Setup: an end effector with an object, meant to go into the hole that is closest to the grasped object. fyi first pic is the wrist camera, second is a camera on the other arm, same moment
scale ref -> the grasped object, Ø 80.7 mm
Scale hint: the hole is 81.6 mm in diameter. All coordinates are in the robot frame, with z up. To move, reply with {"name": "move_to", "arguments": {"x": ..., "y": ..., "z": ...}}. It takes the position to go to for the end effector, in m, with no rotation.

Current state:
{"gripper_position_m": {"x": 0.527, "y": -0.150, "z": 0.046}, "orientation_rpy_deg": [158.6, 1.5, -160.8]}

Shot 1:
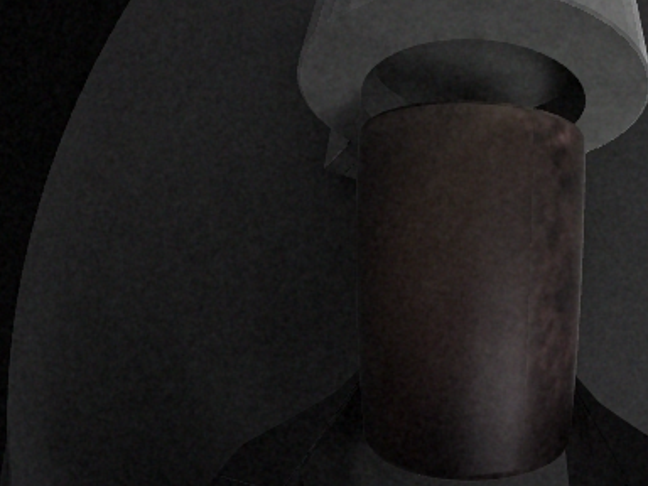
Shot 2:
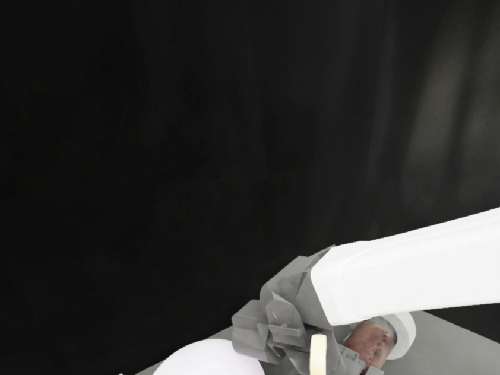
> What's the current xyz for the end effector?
{"x": 0.527, "y": -0.150, "z": 0.046}

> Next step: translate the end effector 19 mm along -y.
{"name": "move_to", "arguments": {"x": 0.527, "y": -0.169, "z": 0.046}}

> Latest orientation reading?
[158.6, 1.5, -160.8]
